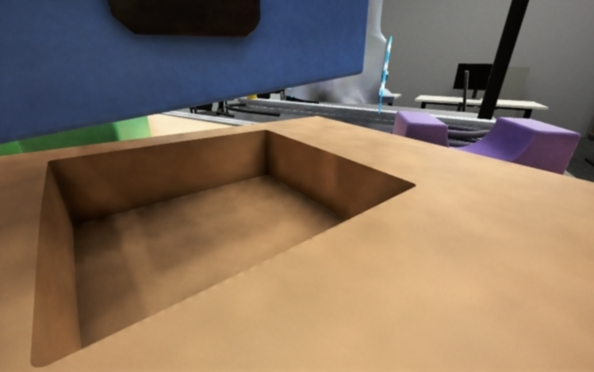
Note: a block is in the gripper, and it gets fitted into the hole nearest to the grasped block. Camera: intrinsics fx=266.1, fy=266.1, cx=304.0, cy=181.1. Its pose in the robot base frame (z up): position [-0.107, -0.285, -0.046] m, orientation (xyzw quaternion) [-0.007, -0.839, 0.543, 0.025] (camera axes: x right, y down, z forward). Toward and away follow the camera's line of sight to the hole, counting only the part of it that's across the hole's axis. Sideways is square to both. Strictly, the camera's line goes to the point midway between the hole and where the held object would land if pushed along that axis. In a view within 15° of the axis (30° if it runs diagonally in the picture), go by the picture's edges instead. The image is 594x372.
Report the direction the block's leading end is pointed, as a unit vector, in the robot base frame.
[-0.06, -0.13, -0.99]
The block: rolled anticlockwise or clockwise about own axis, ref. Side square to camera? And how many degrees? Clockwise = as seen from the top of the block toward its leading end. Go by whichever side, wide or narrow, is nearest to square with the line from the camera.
12° anticlockwise
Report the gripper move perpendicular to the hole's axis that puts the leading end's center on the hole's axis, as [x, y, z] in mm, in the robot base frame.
[-14.6, 11.0, 0.0]
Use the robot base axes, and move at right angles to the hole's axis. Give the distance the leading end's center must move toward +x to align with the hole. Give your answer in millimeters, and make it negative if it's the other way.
-14.6
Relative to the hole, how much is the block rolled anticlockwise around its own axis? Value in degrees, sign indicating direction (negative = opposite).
-3
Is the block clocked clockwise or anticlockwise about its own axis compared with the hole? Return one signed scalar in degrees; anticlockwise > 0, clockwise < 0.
-3
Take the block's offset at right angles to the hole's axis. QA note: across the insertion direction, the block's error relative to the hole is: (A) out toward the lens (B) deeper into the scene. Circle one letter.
B
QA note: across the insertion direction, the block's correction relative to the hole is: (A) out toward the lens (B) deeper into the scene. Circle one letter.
A
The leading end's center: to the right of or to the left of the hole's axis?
Left
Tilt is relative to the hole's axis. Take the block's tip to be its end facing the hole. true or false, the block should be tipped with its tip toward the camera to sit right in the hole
true
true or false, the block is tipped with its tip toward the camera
false
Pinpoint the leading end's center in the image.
(173,74)
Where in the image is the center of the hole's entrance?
(224,172)
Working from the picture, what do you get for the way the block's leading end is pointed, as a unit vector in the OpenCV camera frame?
[0.03, 0.85, 0.53]
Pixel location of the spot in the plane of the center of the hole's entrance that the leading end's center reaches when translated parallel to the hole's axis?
(186,158)
